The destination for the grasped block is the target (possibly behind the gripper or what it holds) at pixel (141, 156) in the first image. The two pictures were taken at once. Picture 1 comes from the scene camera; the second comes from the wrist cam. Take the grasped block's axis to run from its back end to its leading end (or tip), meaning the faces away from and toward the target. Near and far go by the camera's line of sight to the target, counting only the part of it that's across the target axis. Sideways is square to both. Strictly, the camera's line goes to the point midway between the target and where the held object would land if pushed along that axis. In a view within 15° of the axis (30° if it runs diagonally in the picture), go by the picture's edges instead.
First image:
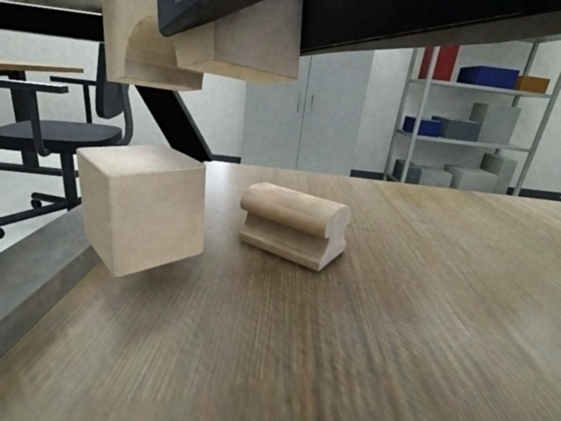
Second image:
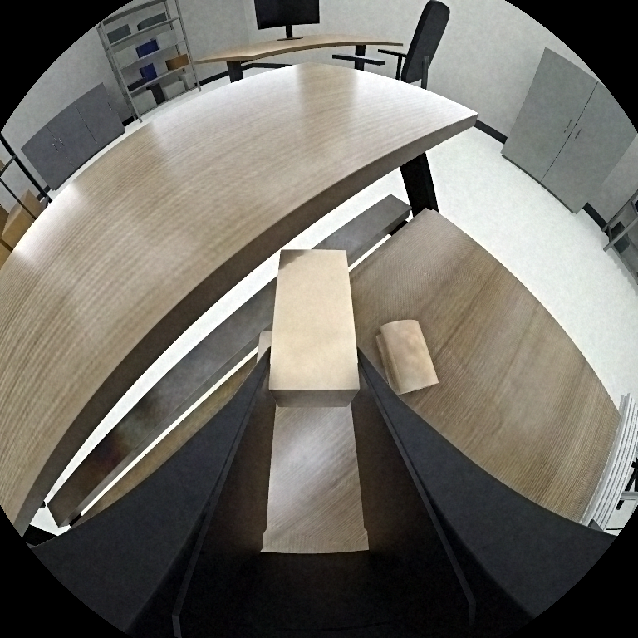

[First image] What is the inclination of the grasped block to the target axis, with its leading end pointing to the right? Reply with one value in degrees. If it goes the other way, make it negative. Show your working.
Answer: Leading end at [193, 80]
10 mm back along its center line: [193, 46]
If it were straight, that would be at [194, 45]
The difference has a component of 0.7 px to the left
At about 3.44 px/mm, that's 0.7 / 3.44 = 0.2 mm
Its back end leans asin(0.2 / 10) = 1° that way, so its leading end points to the right
So: 1

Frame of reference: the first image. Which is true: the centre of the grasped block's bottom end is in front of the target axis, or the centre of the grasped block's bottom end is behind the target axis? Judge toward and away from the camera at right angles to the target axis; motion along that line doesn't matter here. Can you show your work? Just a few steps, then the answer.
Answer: The first image: leading end at [193, 80], target at [141, 156]
The second image: leading end at [312, 341], target at [281, 357]
Let g be the gap along the axis, d the offset away from the first image's camera, and s the offset to the right in the first image
s ≈ 15.0 mm
In the first image it looks 23.8 mm out along the axis: 0.97 g + 0.24 d - 0.02 s = 23.8
In the second image it looks 15.8 mm across the axis (right is positive): 0.89 d + 0.46 s = 15.8
Solving: g = 22.4 mm, d = 10.0 mm
So: behind

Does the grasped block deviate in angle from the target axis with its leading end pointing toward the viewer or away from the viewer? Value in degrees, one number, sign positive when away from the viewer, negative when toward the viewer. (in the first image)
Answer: -9

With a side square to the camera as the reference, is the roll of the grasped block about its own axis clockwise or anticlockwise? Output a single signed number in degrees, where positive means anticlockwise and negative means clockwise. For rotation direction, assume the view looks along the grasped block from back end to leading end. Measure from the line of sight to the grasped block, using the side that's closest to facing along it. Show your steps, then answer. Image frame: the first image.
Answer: Across its leading end, its midline runs from [148, 73] to [230, 87]
Square to the camera, that would run from [143, 76] to [239, 84]
So it's rolled about 32° anticlockwise
So: 32

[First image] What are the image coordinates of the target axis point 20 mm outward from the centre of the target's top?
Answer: [139, 84]

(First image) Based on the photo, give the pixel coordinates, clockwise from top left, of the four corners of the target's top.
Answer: [72, 147], [164, 143], [211, 165], [107, 175]

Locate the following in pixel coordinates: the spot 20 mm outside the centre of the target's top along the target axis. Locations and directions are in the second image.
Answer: [274, 347]

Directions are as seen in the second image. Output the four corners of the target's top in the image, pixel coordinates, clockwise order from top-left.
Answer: [259, 329], [308, 331], [305, 386], [253, 383]

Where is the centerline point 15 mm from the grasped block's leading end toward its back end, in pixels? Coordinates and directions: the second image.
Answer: [312, 325]

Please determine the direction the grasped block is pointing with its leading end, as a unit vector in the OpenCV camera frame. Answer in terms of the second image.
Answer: [-0.04, 0.52, 0.86]

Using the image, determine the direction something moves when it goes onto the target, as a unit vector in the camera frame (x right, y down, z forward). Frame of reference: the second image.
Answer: [0.02, 0.38, 0.92]

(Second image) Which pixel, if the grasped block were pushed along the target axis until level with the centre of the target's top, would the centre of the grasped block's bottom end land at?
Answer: [314, 353]

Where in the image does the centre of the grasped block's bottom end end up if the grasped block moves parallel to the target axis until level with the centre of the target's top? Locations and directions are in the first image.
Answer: [191, 151]

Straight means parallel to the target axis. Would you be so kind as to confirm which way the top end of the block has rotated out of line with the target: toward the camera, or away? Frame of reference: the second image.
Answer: Away
